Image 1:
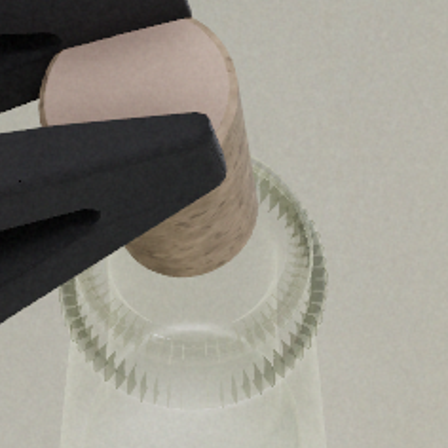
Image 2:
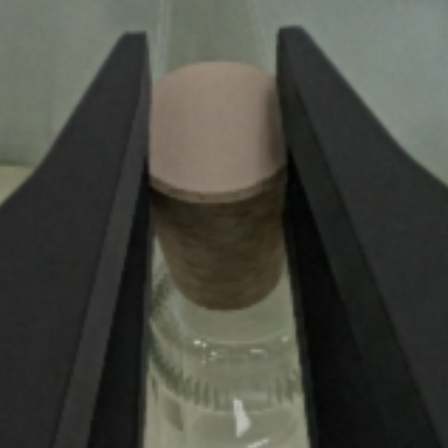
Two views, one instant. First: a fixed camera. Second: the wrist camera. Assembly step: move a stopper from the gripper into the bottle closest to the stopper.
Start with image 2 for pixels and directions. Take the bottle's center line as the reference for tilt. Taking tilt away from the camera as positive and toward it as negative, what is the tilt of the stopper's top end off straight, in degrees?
-10.2°

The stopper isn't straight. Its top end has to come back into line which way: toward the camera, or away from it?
away

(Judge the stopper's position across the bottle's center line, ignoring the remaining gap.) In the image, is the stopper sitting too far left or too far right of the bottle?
Left
